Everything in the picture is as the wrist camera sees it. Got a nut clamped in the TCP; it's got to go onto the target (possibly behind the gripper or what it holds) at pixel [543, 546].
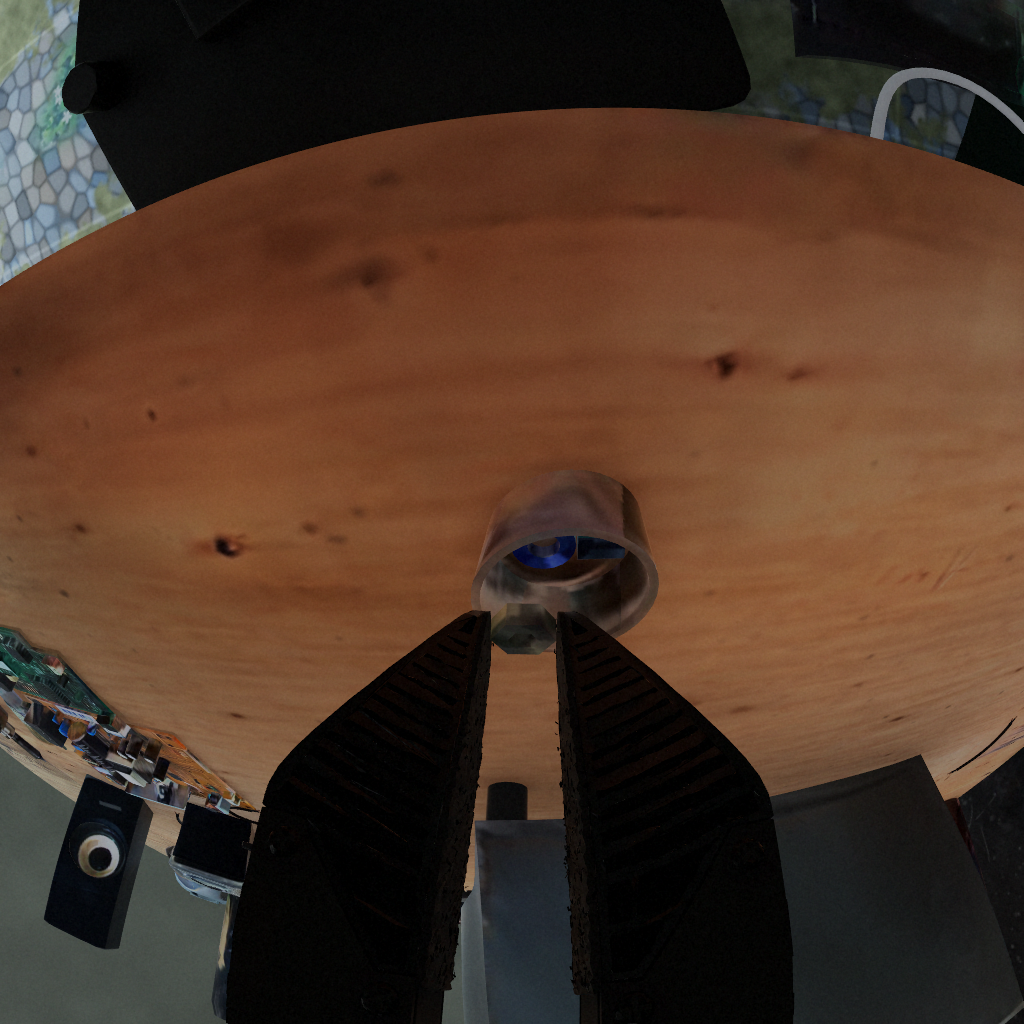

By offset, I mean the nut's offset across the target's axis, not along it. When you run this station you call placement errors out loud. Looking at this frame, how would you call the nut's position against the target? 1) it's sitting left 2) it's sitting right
1

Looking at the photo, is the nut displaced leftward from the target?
Yes

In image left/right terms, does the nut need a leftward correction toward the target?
No

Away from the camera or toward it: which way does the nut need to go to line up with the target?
away

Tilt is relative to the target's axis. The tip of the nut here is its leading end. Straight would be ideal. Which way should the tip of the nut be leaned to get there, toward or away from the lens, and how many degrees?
Away from the lens, 5°

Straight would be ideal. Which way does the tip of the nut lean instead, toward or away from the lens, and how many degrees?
Toward the lens, 5°

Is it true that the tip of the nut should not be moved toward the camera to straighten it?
Yes
